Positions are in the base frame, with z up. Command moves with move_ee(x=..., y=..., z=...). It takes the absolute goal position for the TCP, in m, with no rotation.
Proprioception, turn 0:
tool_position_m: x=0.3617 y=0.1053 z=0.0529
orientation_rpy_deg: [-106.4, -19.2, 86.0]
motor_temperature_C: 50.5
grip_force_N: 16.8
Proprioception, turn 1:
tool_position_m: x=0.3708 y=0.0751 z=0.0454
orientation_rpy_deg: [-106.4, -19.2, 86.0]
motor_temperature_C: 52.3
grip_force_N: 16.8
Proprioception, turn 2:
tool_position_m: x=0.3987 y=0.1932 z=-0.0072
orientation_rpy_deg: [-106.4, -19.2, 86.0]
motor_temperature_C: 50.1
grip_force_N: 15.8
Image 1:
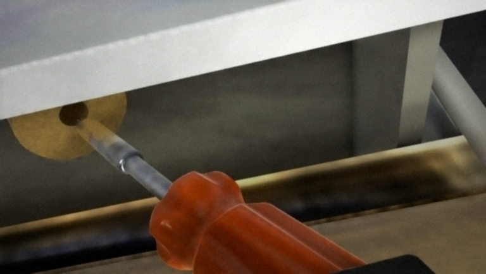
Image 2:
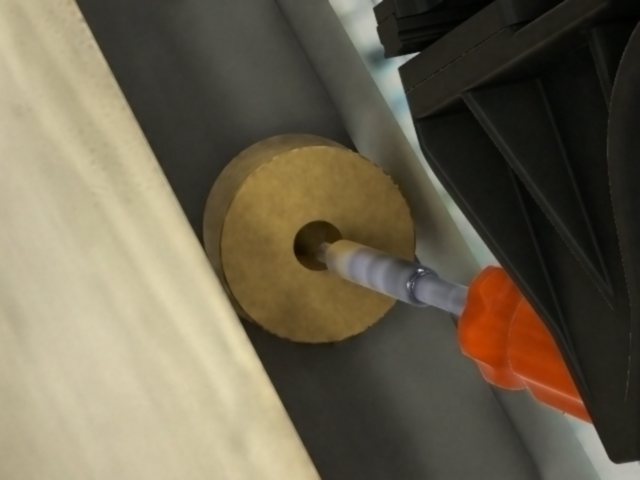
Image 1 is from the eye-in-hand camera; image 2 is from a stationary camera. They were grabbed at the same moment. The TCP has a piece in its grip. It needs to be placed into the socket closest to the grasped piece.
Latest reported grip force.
15.8 N

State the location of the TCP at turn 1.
x=0.3708 y=0.0751 z=0.0454

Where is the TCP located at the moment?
x=0.3987 y=0.1932 z=-0.0072
